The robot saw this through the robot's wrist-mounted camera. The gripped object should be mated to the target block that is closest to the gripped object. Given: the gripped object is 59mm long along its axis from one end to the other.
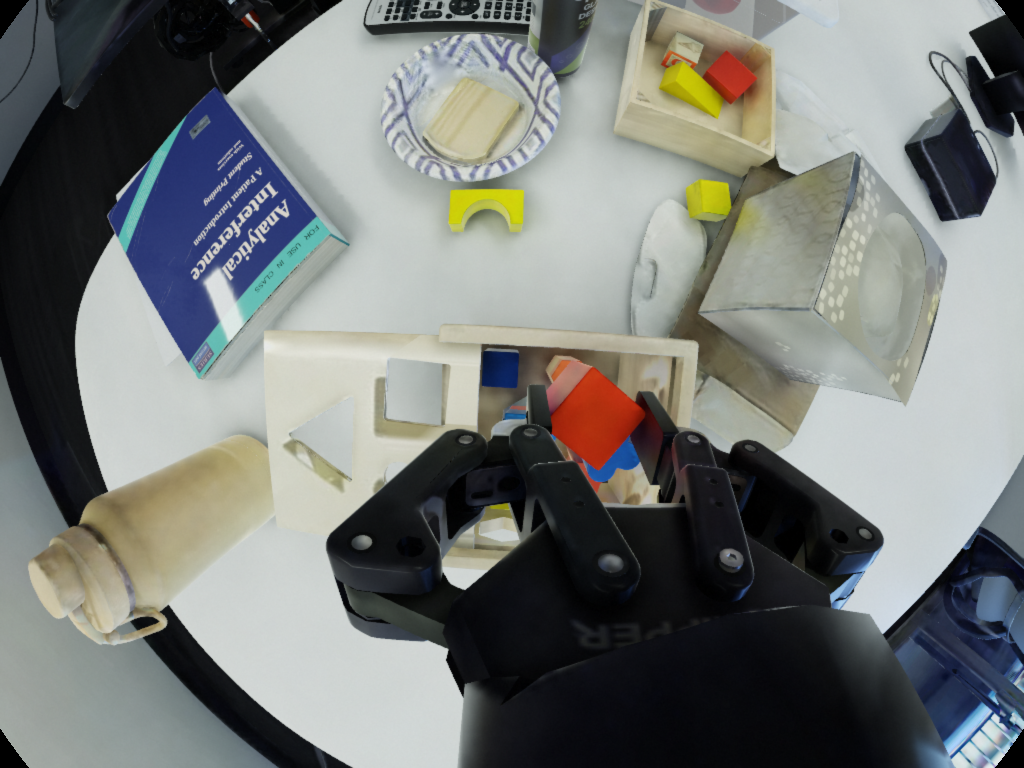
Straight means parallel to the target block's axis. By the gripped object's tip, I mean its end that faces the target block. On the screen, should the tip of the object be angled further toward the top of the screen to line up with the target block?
Yes
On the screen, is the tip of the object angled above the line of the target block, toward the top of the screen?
No
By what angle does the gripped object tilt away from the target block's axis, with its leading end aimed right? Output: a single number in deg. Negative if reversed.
0
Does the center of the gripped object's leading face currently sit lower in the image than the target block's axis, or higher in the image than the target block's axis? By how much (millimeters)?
1 mm lower
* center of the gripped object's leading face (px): [575, 398]
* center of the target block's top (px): [570, 377]
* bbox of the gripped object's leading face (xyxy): [535, 358, 615, 438]
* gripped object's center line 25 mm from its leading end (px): [583, 406]
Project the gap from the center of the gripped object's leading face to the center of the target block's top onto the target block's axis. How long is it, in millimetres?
Can't tell exactly when looking along the axis: roughly 60 to 91 mm. A side view would settle it.
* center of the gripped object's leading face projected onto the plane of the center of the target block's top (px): [558, 379]
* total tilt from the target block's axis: 2°
